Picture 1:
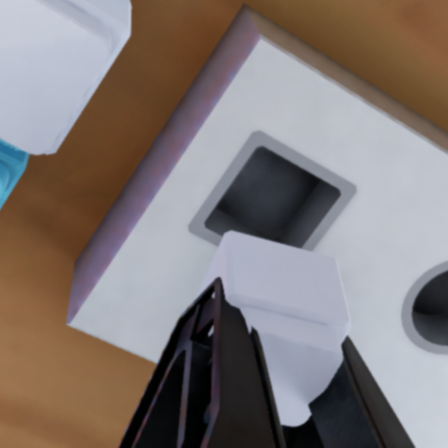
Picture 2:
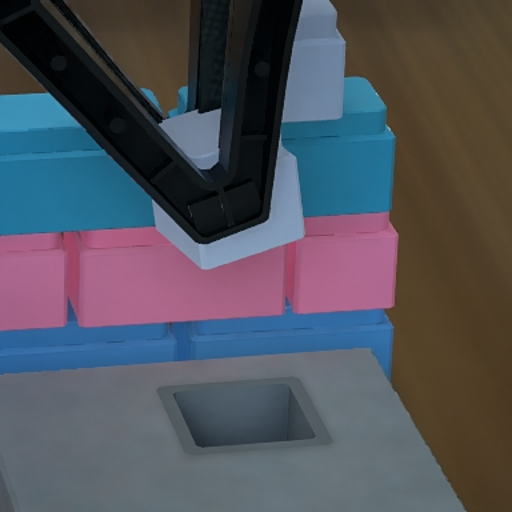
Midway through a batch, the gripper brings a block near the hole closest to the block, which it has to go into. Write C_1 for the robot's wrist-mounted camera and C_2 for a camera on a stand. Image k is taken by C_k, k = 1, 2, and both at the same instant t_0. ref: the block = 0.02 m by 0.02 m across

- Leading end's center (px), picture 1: (261, 287)
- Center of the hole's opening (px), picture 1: (273, 208)
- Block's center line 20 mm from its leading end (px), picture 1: (271, 377)
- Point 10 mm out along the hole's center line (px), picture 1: (280, 232)
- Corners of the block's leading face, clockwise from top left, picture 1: (226, 227), (339, 257), (293, 341), (186, 316)
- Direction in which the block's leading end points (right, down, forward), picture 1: [-0.08, -0.52, 0.85]
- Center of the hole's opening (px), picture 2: (243, 415)
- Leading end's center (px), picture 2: (230, 233)
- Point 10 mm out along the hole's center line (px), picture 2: (245, 364)
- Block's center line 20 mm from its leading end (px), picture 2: (217, 130)
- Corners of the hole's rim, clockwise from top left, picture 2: (171, 392), (288, 383), (317, 438), (197, 448)
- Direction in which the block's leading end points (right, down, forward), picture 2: [0.12, 0.88, 0.46]
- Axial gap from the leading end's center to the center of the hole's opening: 32 mm
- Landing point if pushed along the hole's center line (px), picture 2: (224, 398)
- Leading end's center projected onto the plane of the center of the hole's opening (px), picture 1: (240, 200)

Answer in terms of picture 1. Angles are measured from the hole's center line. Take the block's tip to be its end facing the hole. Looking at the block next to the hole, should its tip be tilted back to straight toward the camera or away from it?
Its tip should be tilted back away from the camera.

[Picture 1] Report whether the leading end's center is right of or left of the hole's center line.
Left

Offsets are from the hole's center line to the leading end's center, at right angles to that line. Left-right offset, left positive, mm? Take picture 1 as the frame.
6 mm

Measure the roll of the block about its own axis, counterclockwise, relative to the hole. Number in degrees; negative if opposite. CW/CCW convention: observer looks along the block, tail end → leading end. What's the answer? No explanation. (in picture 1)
13

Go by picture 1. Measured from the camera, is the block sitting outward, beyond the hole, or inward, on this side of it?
Inward

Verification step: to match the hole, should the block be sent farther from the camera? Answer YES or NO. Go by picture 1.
YES

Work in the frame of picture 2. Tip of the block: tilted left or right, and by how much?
Right by 8°

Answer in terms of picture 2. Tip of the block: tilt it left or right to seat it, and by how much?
Left by 8°
